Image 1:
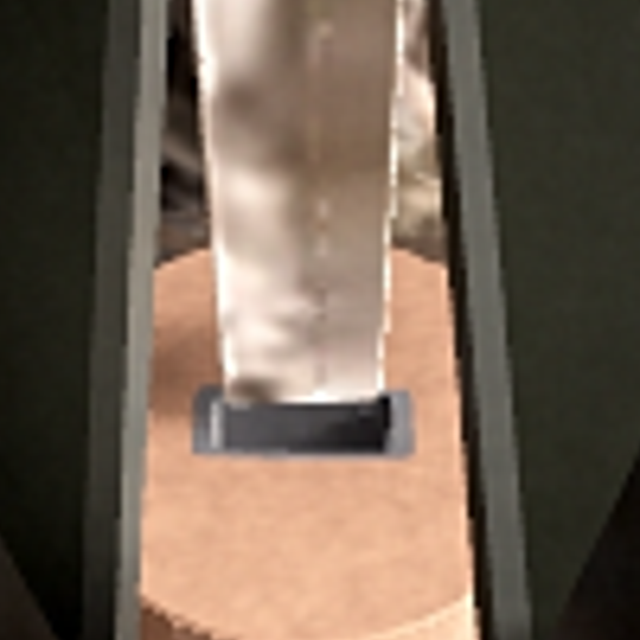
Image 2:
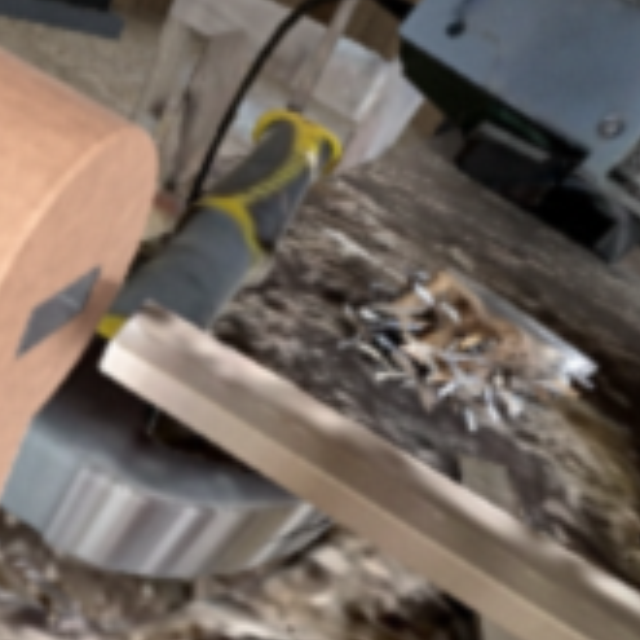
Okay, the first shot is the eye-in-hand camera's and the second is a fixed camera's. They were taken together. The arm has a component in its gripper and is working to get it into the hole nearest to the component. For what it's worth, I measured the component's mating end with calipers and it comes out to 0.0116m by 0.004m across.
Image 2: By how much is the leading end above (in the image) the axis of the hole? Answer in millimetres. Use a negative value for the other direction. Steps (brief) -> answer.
Leading end at (120, 330), hole at (60, 310)
Gap along the axis ≈ 7.0 mm
Pushed straight in, it lands at (66, 296)
Its miss has a component of 14.8 px toward the top of the picture
Scale that way ≈ 9.67 px/mm
Offset = 14.8 / 9.67 = 1.5 mm
So: 1.5
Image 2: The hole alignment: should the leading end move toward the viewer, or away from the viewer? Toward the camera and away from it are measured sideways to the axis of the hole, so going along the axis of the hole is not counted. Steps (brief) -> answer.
Image 2: leading end at (120, 330), hole at (60, 310)
Image 1: leading end at (302, 385), hole at (303, 423)
Let g be the gap along the axis, d the offset away from image 2's camera, and s the offset downward in image 2
s ≈ -1.5 mm
In image 2 it looks 6.4 mm out along the axis: 0.96 g + 0.29 d = 6.4
In image 1 it looks -0.1 mm across the axis (right is positive): -0.86 d + 0.51 s = -0.1
Solving: g = 6.9 mm, d = -0.8 mm
So: Away
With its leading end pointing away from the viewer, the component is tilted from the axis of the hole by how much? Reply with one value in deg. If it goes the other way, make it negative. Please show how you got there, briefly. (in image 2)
Leading end at (120, 330)
50 mm back along its center line: (559, 601)
If it were straight, that would be at (562, 606)
The difference has a component of 5.0 px away from the viewer
At about 5.1 px/mm, that's 5.0 / 5.1 = 1.0 mm
Its rear end leans asin(1.0 / 50) = 1° that way, so its leading end points toward the viewer
So: -1
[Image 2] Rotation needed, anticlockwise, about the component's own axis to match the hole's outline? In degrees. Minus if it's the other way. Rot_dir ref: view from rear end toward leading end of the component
-1
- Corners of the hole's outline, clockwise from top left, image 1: (214, 392), (392, 394), (394, 452), (212, 450)
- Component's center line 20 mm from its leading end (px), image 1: (298, 194)
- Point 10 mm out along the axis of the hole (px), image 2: (137, 359)
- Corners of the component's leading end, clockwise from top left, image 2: (105, 334), (148, 296), (133, 326), (91, 366)
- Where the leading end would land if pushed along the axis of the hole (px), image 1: (301, 441)
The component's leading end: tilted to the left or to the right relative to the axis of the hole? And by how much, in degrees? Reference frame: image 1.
Right, 1°
